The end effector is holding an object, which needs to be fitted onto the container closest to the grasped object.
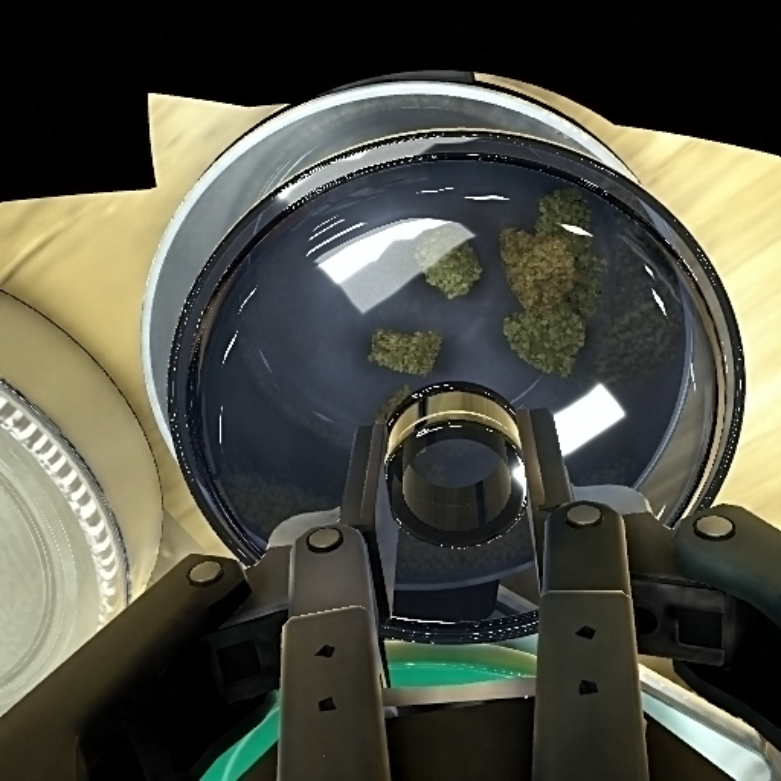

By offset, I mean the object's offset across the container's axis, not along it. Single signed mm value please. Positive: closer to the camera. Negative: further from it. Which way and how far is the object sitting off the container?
-7.3
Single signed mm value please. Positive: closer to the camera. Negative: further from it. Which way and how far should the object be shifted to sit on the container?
7.3
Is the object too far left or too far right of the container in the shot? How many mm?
Right, 7.9 mm
